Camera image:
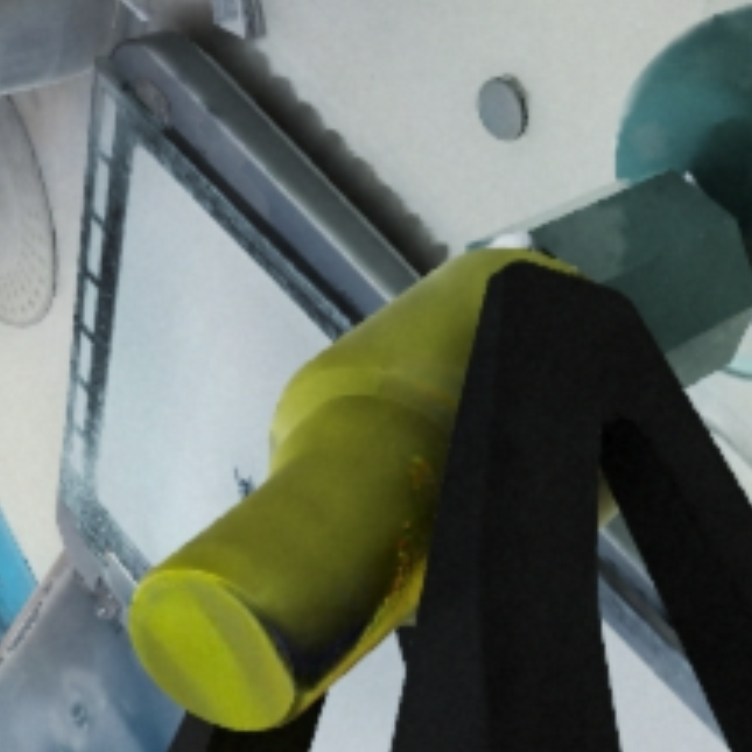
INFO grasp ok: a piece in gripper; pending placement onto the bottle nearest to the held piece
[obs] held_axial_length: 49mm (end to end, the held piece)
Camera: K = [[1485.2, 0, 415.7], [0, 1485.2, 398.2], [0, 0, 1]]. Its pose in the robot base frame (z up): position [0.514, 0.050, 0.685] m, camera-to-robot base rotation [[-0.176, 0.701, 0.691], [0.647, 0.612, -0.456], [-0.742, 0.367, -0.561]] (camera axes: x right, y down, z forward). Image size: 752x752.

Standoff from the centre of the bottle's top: 0.34 cm
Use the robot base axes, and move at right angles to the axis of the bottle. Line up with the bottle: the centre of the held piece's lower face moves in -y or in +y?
-y
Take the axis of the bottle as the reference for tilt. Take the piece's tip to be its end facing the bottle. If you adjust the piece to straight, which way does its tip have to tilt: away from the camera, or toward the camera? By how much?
Toward the camera, 10.8 degrees
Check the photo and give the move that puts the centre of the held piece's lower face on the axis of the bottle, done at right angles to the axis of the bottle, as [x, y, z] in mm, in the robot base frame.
[0.3, -4.6, 0.0]
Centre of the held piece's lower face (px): (538,378)
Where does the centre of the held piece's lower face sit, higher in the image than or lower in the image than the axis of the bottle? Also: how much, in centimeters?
Lower, 0.37 cm
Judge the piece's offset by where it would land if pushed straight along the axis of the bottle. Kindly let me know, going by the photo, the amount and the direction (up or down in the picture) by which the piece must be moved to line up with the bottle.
Up, 3.7 mm
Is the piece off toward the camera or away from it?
toward
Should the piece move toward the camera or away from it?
away
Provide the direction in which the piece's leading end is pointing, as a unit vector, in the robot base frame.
[0.08, -0.22, -0.97]
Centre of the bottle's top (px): (529,341)
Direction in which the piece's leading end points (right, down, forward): [0.56, -0.44, 0.70]
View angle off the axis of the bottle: 51.0 degrees
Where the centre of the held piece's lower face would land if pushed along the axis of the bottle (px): (562,366)
